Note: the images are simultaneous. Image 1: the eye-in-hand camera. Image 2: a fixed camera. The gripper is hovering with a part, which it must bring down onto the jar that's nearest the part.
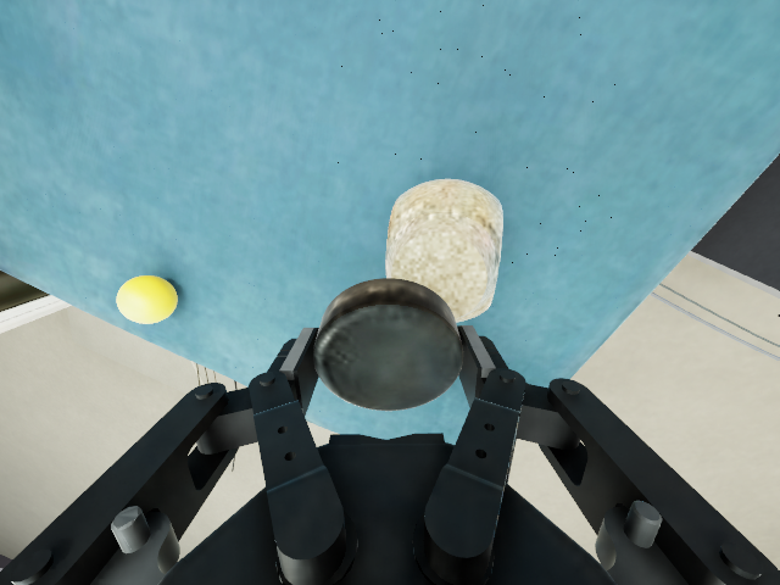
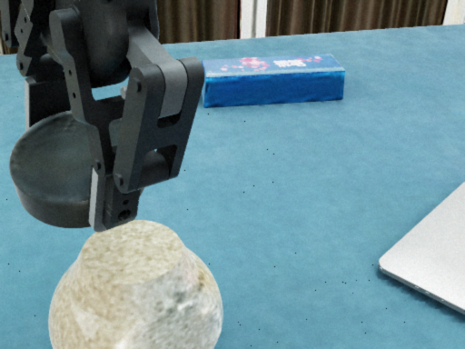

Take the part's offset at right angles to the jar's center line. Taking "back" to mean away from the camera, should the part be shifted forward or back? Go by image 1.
forward
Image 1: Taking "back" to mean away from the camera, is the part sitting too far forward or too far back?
too far back
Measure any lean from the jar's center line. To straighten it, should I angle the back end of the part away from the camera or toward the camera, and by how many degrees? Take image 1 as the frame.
Toward the camera, 6 degrees
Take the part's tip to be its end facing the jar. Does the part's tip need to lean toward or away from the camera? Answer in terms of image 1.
It needs to lean away from the camera.
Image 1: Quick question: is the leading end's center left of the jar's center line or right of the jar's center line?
left
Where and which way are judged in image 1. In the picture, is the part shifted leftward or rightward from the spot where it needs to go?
It's shifted leftward.
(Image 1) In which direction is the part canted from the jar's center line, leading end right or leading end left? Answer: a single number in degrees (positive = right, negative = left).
-14
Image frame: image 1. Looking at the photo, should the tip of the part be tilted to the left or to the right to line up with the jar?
To the right.
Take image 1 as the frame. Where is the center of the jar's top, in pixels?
[437, 279]
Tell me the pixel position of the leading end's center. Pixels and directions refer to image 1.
[388, 336]
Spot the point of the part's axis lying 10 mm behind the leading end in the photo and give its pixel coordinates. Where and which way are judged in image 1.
[388, 350]
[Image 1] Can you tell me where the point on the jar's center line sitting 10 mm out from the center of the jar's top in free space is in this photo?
[436, 286]
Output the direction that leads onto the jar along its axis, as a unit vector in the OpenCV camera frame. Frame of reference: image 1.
[0.21, -0.41, 0.89]
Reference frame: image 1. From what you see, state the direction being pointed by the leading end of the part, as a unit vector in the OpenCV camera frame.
[0.00, -0.55, 0.84]
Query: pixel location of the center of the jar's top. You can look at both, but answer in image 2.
[132, 249]
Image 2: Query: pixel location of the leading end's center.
[82, 178]
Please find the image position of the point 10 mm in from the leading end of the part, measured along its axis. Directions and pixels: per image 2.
[79, 164]
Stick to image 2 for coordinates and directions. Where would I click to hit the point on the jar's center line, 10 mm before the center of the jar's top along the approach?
[131, 235]
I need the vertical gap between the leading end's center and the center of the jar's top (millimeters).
41.1
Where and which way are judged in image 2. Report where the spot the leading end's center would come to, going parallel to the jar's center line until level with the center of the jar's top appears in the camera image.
[90, 240]
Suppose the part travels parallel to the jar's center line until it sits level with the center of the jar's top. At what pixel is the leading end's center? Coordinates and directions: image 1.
[403, 299]
